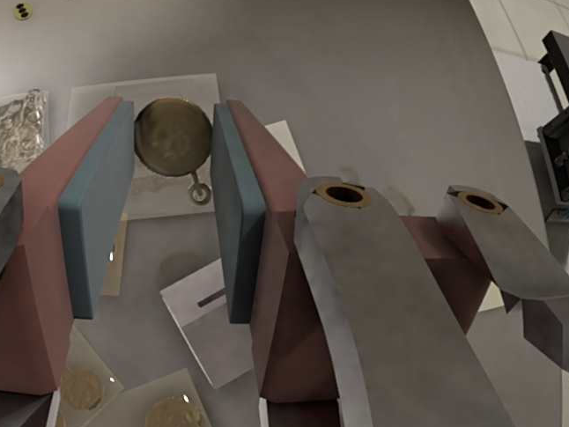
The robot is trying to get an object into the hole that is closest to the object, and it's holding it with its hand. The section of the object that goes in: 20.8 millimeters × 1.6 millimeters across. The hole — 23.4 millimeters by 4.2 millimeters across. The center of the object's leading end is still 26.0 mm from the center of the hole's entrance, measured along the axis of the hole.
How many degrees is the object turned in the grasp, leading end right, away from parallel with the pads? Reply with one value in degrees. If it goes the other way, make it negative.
26
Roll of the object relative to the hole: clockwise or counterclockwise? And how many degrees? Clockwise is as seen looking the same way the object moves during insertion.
Clockwise, 20 degrees
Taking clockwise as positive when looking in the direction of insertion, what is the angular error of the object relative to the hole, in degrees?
20°
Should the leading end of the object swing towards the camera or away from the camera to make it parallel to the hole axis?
Towards
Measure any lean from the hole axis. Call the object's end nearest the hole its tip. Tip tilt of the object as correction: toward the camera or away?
As correction, the tip should be tilted 9° toward the camera.
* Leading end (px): (204, 205)
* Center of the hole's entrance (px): (232, 286)
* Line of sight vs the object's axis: 66 degrees
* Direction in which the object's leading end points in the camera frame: [0.39, 0.81, 0.43]
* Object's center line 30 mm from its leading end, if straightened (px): (158, 104)
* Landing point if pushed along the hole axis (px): (239, 283)
